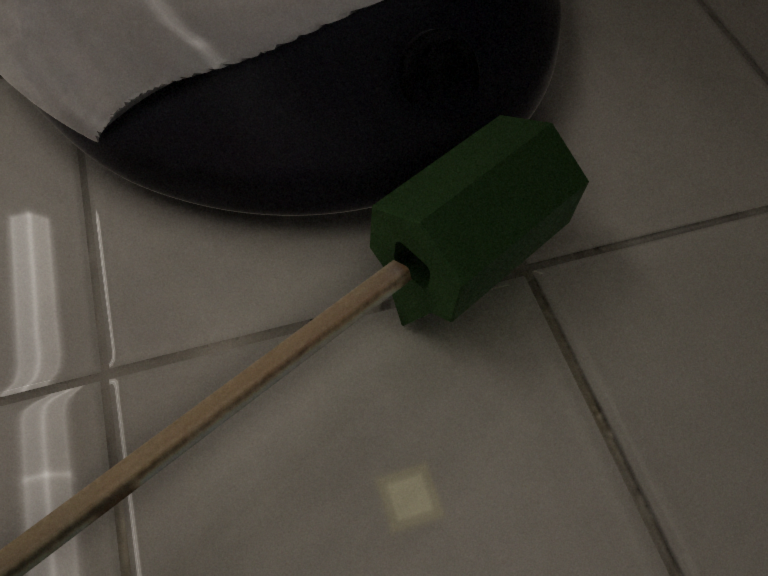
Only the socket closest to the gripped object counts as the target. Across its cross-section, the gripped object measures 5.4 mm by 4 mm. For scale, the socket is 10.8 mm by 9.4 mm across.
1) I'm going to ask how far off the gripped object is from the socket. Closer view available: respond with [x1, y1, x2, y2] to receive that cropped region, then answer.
[310, 190, 500, 380]
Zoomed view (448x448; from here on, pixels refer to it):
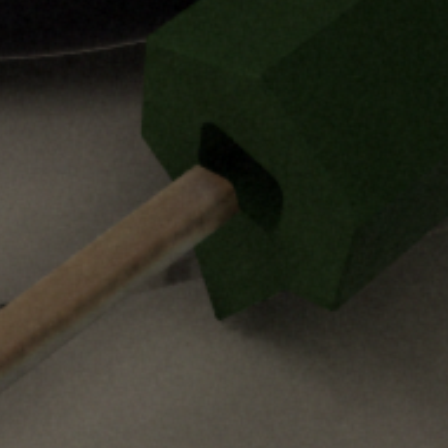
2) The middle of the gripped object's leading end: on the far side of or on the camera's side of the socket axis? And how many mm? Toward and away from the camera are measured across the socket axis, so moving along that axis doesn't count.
Camera's side, 3.0 mm
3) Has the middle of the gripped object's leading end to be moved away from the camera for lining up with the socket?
Yes
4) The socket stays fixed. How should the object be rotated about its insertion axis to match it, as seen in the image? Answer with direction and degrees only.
clockwise 26 degrees
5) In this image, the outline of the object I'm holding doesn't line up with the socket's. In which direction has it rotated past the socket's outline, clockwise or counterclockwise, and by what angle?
Counterclockwise, 26°.
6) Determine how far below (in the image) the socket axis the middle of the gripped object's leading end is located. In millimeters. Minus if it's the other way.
-0.5
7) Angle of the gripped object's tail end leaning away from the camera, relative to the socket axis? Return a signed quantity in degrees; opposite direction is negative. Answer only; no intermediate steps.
-2
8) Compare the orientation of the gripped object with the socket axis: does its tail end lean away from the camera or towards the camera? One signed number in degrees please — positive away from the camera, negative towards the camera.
-2
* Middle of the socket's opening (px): [239, 178]
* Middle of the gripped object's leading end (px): [216, 189]
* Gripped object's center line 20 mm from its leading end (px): [48, 315]
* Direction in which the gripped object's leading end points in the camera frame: [0.73, -0.55, 0.41]
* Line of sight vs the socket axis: 65°
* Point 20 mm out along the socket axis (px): [78, 303]
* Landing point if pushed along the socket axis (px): [247, 165]
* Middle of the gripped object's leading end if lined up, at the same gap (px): [209, 201]
